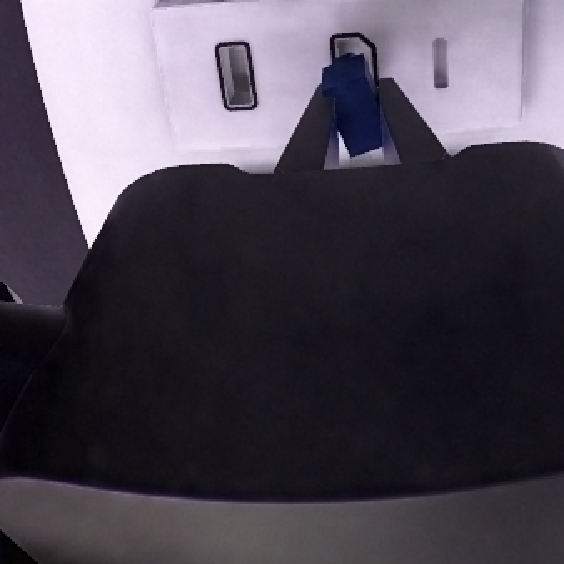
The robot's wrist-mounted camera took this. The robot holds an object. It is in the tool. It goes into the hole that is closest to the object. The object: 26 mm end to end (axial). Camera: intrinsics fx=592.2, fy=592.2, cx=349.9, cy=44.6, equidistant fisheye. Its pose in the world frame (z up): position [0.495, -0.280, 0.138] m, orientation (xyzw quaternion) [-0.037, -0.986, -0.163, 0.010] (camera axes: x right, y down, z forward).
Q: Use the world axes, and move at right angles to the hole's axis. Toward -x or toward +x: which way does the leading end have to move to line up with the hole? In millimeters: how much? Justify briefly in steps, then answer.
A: Move to the right ≈ 0.4 mm, along [-1.00, -0.03, 0.00]
Move further from the camera ≈ -0.9 mm, along [-0.03, 1.00, 0.00]
x: 0.4 × -1.0 + -0.9 × -0.03 = -0.4 mm
=> 0.4 mm -x

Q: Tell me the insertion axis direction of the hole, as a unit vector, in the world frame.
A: [0.00, 0.00, -1.00]

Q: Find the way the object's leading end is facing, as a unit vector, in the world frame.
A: [-0.01, -0.02, -1.00]

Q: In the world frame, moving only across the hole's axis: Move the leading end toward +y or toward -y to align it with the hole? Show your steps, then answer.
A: Move to the right ≈ 0.4 mm, along [-1.00, -0.03, 0.00]
Move further from the camera ≈ -0.9 mm, along [-0.03, 1.00, 0.00]
y: 0.4 × -0.03 + -0.9 × 1.0 = -0.9 mm
=> -y

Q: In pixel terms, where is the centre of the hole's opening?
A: (354, 67)

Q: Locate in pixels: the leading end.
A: (354, 78)

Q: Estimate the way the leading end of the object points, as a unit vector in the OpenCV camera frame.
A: [-0.02, -0.34, 0.94]

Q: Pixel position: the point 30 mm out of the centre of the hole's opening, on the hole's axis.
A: (359, 108)

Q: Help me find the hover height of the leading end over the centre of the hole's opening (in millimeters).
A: 6.8

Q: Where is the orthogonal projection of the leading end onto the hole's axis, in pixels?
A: (355, 75)

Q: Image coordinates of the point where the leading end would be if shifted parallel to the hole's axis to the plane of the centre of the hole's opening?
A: (354, 70)
